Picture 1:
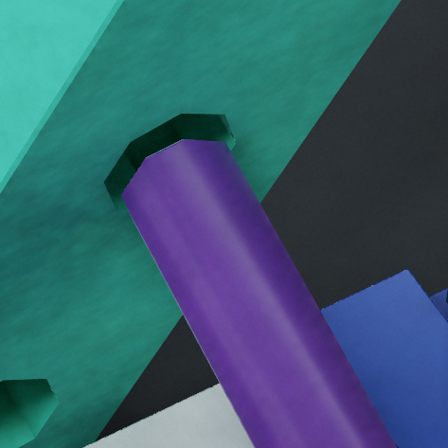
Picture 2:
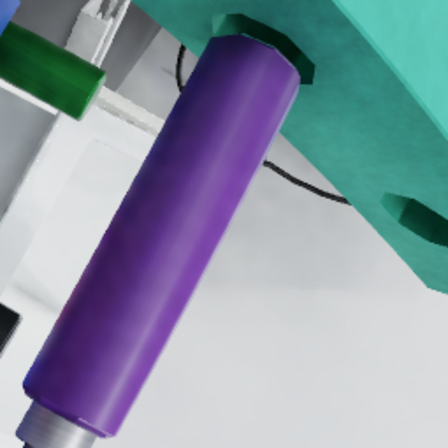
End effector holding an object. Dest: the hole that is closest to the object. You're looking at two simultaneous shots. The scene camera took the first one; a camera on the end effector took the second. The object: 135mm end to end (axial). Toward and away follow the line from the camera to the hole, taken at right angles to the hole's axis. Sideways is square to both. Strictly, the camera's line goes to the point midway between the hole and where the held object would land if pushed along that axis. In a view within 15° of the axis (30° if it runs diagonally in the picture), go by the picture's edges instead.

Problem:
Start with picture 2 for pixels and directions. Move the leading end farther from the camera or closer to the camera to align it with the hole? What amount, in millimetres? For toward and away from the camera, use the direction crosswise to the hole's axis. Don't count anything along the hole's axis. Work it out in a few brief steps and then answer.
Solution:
Picture 2: leading end at (258, 59), hole at (262, 49)
Picture 1: leading end at (175, 174), hole at (170, 162)
Let g be the gap along the axis, d the offset away from picture 2's camera, and s the offset to the right in picture 2
s ≈ 0.1 mm
In picture 2 it looks 2.1 mm out along the axis: 0.92 g + 0.4 d = 2.1
In picture 1 it looks -0.3 mm across the axis (right is positive): 0.96 d + 0.29 s = -0.3
Solving: g = 2.4 mm, d = -0.3 mm
Final answer: 0.3 mm farther
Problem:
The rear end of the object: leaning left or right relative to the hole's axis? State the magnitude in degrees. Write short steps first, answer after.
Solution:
Leading end at (258, 59)
50 mm back along its center line: (137, 288)
If it were straight, that would be at (127, 284)
The difference has a component of 10.4 px right
At about 5.65 px/mm, that's 10.4 / 5.65 = 1.8 mm
Its rear end leans asin(1.8 / 50) = 2° that way, so its leading end points left
Final answer: 2 degrees right
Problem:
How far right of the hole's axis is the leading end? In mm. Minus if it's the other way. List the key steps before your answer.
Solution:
Leading end at (258, 59), hole at (262, 49)
Gap along the axis ≈ 2.4 mm
Pushed straight in, it lands at (263, 49)
Its miss has a component of 0.7 px right
Scale that way ≈ 5.38 px/mm
Offset = 0.7 / 5.38 = 0.1 mm
Final answer: 0.1
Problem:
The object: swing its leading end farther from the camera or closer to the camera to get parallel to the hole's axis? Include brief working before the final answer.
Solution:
If it were straight, the object would be seen about 67° from end-on
It's seen about 64° from end-on
Its rear end leans 67 - 64 = 3° closer to the camera, so its leading end points farther from the camera
Final answer: closer
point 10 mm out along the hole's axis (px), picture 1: (199, 209)
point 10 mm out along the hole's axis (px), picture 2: (239, 91)
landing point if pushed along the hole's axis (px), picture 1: (168, 163)
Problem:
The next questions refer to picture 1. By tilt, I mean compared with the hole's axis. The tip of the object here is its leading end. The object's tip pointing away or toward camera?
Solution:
away
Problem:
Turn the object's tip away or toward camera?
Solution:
toward
